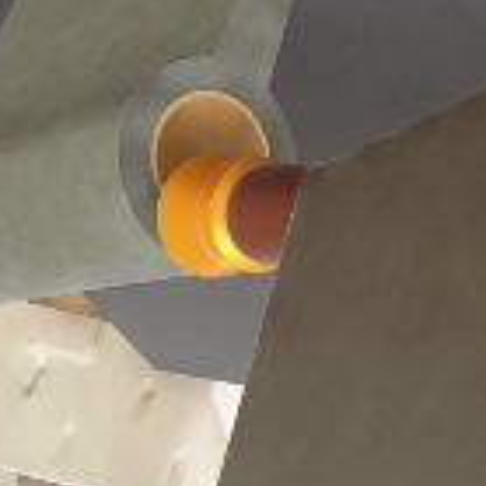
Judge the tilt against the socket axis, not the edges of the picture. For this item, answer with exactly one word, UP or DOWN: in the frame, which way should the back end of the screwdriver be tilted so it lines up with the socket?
UP

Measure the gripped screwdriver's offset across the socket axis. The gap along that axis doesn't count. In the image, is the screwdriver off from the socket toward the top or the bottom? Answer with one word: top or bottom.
bottom

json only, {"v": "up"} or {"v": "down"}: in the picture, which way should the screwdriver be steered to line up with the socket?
{"v": "up"}

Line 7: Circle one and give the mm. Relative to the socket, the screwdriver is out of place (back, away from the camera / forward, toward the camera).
Forward, toward the camera, 7 mm

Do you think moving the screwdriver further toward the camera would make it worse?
Yes

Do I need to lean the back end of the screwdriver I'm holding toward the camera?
No.
